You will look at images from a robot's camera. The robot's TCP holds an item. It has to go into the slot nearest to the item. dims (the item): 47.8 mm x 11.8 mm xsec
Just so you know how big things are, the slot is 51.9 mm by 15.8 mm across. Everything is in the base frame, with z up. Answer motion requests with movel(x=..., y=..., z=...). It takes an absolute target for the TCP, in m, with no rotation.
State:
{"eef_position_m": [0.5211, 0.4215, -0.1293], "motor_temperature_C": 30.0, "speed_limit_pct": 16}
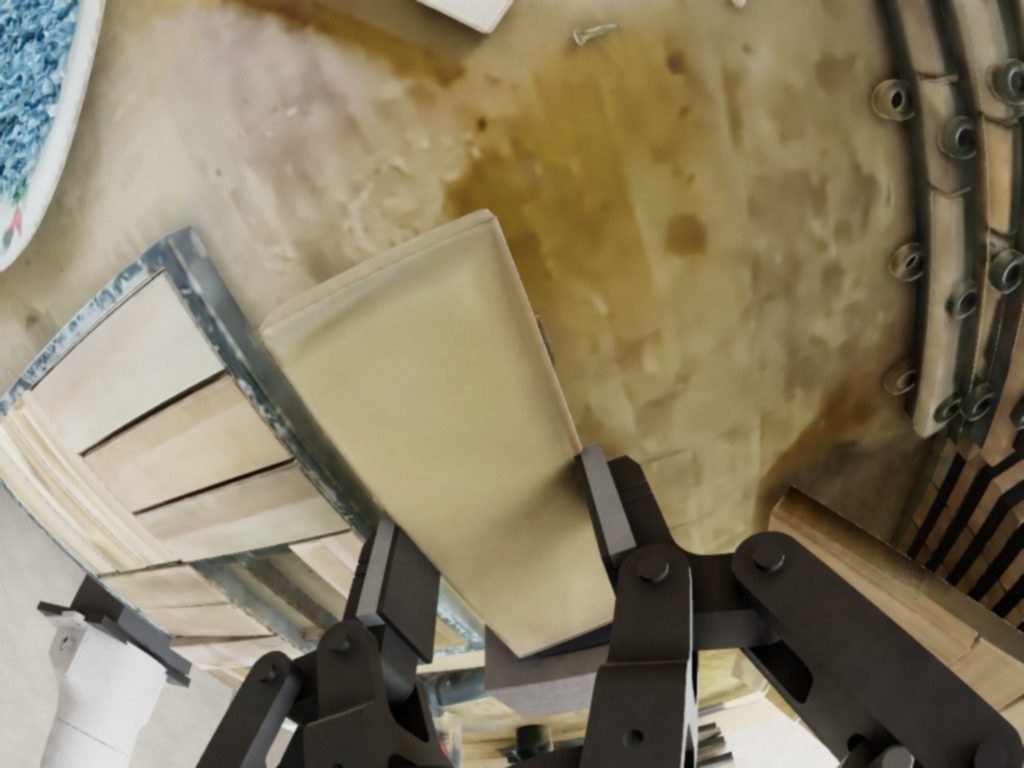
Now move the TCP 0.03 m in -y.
movel(x=0.5211, y=0.3915, z=-0.1293)
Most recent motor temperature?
30.0 C
